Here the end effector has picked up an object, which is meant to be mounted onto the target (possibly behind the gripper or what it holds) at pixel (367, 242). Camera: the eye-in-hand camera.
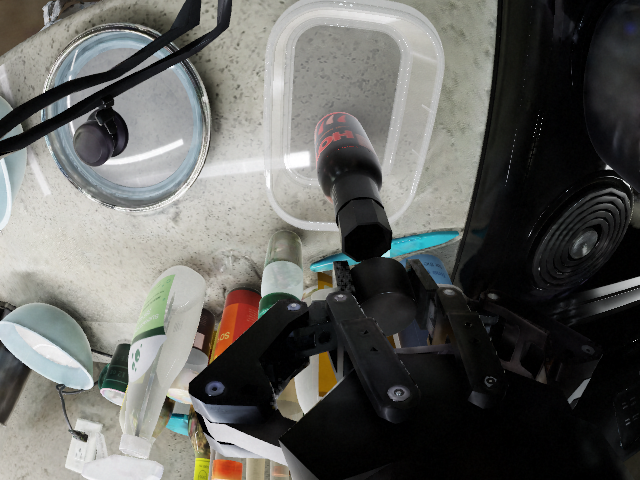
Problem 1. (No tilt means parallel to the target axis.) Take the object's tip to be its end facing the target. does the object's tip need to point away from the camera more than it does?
no
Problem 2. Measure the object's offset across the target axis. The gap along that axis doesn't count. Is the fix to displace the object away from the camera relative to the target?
No
